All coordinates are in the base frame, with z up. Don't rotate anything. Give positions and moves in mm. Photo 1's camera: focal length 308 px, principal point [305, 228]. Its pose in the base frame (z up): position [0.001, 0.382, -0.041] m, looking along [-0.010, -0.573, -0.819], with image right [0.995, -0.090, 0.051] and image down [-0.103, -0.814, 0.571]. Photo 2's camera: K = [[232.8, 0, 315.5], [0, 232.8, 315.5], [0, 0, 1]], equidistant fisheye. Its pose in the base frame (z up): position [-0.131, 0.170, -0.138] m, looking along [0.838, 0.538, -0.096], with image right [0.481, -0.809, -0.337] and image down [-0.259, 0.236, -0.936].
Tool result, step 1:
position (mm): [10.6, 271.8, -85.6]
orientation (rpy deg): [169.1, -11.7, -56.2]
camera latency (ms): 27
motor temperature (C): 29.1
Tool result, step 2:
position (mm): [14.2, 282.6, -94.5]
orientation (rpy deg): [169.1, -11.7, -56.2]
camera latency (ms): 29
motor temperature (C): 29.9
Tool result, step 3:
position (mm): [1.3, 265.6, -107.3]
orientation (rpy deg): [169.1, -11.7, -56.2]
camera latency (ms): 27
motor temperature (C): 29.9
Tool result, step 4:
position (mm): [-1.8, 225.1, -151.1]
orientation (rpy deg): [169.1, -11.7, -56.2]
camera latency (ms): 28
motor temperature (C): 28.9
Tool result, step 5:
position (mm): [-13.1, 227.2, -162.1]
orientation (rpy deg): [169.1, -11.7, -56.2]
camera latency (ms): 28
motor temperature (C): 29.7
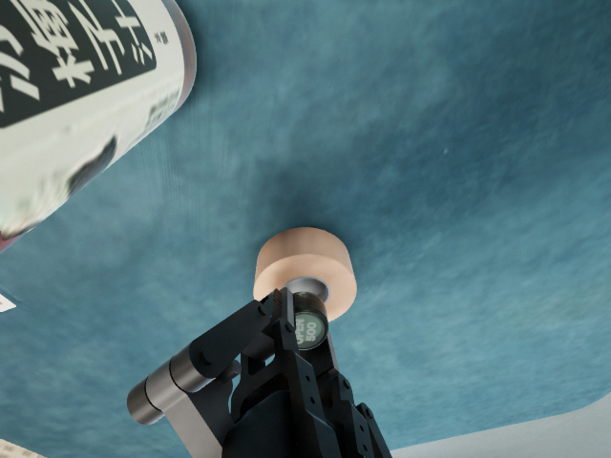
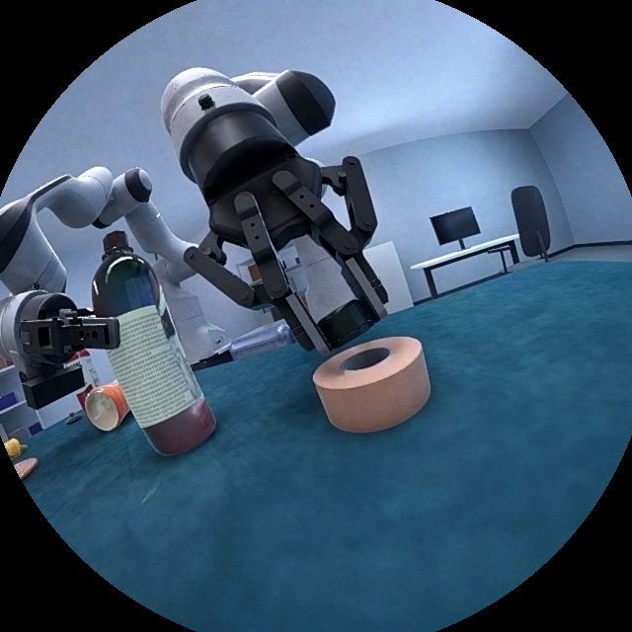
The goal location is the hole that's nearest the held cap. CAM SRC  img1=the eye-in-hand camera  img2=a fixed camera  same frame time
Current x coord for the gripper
-13.1
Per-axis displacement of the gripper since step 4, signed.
[-11.3, 2.1, -11.0]
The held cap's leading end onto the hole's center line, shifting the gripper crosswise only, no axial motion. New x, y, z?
[-10.5, 225.1, -162.1]
